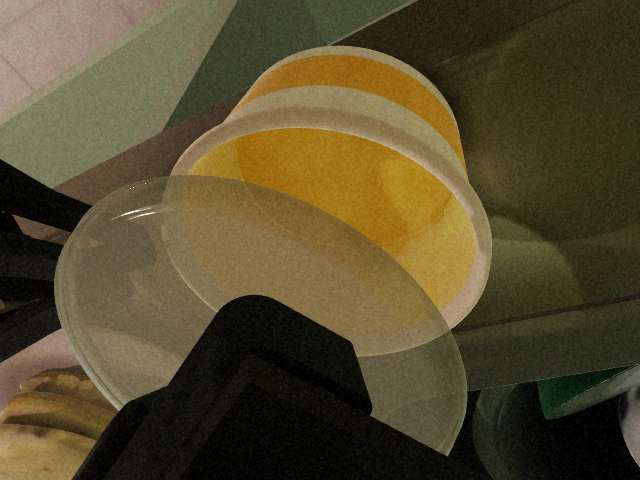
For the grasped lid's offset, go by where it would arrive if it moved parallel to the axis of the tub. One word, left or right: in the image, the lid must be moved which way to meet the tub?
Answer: right
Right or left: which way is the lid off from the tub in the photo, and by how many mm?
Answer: Left, 11.3 mm
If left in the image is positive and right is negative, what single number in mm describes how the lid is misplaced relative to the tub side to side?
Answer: +11.3 mm
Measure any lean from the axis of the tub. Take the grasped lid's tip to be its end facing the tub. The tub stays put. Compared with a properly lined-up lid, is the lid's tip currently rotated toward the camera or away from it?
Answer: The tip is rotated 4° away from the camera.
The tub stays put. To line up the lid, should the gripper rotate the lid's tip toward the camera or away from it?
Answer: Rotate the tip 4° toward the camera.
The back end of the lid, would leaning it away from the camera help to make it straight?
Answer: Yes
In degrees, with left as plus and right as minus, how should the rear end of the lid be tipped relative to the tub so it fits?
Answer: -10°
